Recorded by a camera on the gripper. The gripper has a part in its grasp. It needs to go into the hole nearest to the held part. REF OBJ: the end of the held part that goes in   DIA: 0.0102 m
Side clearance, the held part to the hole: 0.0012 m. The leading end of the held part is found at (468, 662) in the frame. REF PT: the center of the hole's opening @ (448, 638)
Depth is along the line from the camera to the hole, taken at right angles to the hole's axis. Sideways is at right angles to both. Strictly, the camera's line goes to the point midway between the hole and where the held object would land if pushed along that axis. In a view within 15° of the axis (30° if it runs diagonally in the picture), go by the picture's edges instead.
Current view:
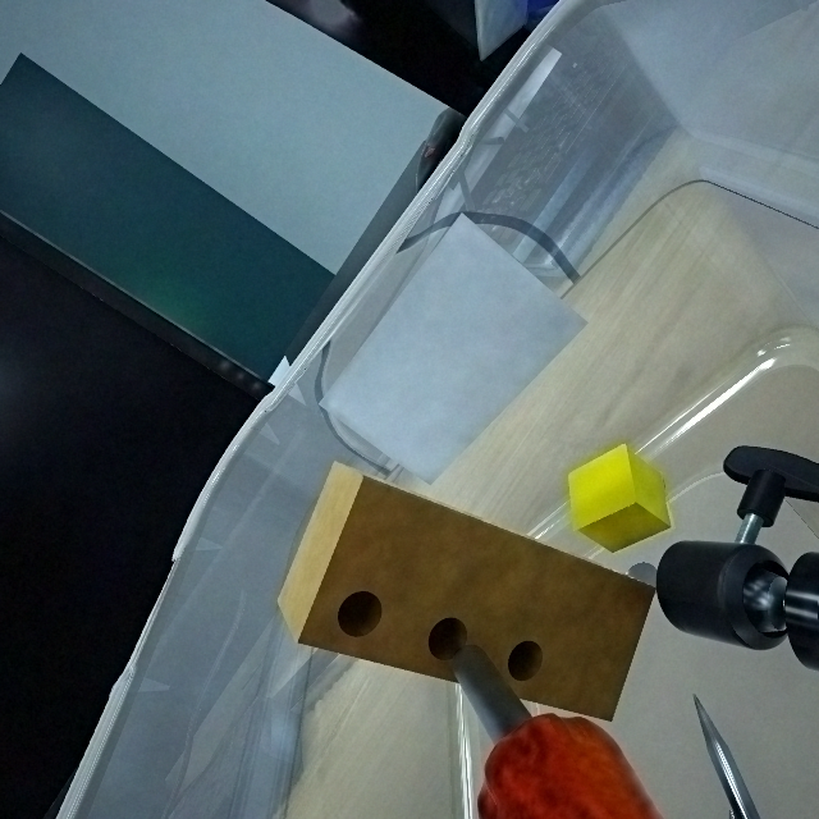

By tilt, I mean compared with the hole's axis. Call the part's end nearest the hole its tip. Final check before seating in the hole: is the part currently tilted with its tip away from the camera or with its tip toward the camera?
It is tilted with its tip 9° away from the camera.

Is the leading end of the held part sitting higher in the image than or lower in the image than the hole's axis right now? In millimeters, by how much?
1 mm lower

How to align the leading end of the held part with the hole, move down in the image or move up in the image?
Up

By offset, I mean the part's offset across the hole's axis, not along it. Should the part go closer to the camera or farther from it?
Closer
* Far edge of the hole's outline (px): (461, 651)
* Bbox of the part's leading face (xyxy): [450, 643, 486, 680]
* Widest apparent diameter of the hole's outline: 45 px
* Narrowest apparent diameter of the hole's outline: 37 px
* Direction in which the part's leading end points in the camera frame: [-0.18, -0.01, 0.98]
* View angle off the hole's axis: 35°
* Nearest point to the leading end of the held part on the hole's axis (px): (466, 656)
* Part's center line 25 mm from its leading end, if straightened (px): (519, 710)
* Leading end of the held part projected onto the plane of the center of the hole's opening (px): (450, 644)
